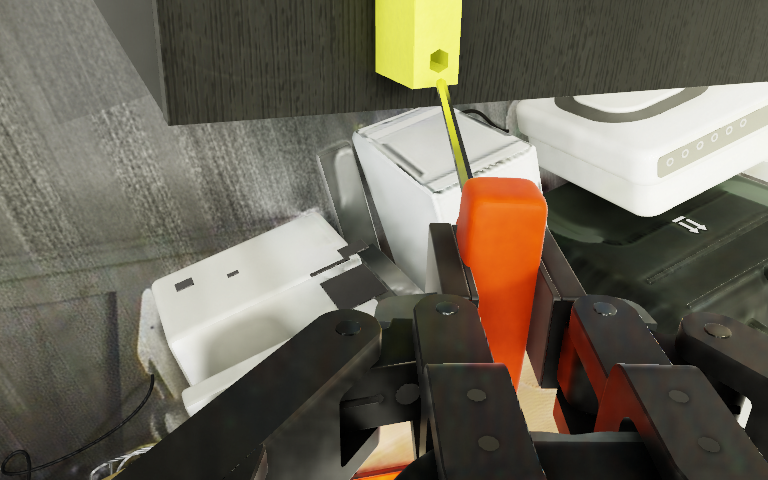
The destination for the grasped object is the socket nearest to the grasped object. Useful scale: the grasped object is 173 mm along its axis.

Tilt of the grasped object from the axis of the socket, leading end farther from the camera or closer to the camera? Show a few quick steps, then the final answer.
Leading end at (440, 82)
50 mm back along its center line: (450, 125)
If it were straight, that would be at (506, 109)
The difference has a component of 37.8 px closer to the camera
At about 2.13 px/mm, that's 37.8 / 2.13 = 17.7 mm
Its back end leans asin(17.7 / 50) = 21° that way, so its leading end points farther from the camera
Final answer: farther

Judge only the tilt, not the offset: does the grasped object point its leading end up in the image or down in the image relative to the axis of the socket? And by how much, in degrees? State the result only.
up, 15°

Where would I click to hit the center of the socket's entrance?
(439, 61)

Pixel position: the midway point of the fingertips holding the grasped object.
(481, 266)

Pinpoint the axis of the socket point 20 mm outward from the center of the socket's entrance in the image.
(462, 69)

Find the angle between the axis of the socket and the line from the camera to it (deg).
32°

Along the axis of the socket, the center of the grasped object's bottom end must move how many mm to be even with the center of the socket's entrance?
5.9 mm

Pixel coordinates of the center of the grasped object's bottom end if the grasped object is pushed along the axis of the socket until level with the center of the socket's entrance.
(434, 79)

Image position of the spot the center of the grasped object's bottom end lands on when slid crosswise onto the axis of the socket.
(445, 63)
